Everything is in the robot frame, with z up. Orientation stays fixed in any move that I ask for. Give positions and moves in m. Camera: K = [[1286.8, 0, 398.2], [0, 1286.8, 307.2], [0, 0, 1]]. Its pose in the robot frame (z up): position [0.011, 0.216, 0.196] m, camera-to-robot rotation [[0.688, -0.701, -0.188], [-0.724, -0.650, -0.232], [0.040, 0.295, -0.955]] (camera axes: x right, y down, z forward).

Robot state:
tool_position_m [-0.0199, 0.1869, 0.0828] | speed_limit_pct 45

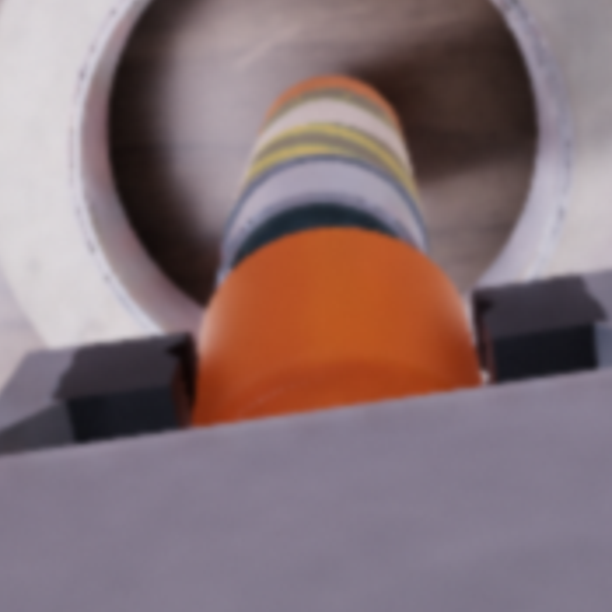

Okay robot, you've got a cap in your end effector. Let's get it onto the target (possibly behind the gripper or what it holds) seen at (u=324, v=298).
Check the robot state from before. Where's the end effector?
[-0.0199, 0.1869, 0.0828]
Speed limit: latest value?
45%
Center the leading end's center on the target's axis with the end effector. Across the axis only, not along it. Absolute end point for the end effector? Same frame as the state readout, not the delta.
[-0.0213, 0.1876, 0.0828]
